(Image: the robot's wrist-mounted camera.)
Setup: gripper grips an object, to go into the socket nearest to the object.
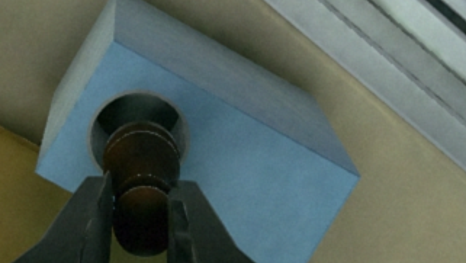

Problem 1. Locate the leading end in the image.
[141, 154]
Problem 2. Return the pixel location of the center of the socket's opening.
[138, 139]
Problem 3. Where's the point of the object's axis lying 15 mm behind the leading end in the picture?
[143, 194]
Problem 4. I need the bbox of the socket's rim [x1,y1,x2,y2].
[90, 93, 186, 185]
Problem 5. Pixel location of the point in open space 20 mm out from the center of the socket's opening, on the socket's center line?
[139, 192]
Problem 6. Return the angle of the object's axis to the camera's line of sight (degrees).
28.0
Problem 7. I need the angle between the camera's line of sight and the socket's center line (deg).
27.0
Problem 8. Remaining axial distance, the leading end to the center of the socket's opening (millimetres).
1.7 mm
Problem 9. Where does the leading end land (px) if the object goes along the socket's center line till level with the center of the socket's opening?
[140, 150]
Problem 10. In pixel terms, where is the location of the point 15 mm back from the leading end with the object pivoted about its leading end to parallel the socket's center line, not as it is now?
[142, 194]
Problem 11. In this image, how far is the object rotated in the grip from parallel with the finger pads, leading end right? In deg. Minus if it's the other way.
-3.3
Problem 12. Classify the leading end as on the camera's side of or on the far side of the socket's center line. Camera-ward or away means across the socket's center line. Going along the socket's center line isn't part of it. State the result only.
Far side
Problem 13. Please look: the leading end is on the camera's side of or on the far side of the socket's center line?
Far side
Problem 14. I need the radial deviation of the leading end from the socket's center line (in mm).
2.4
